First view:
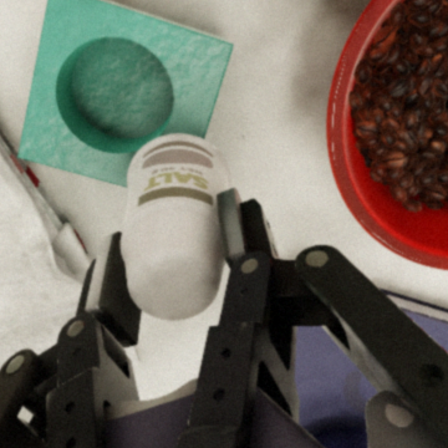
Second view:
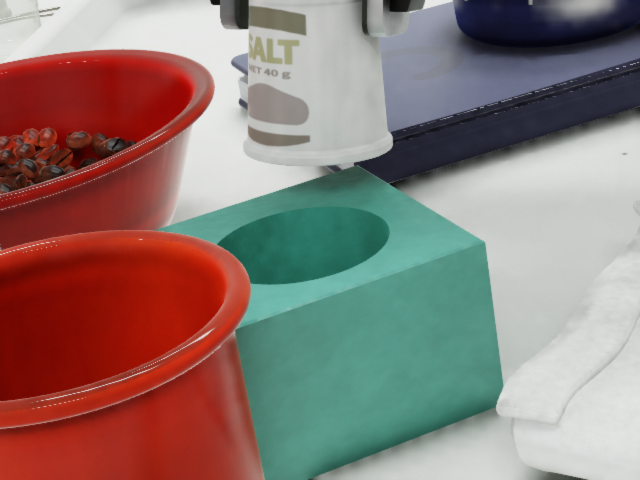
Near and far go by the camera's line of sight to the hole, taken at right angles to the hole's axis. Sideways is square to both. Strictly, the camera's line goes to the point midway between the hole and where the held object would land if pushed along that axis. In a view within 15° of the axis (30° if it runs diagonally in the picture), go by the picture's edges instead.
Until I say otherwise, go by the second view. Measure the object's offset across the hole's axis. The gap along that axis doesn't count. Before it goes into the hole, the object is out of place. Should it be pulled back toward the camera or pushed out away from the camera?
Pulled back
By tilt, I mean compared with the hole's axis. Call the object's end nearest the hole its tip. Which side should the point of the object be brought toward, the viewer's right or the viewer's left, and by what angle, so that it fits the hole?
The viewer's right, 7°
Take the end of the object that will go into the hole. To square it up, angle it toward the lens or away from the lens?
Away from the lens
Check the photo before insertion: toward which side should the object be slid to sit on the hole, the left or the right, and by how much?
The left, 10 mm
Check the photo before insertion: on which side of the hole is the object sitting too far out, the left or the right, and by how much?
The right, 10 mm
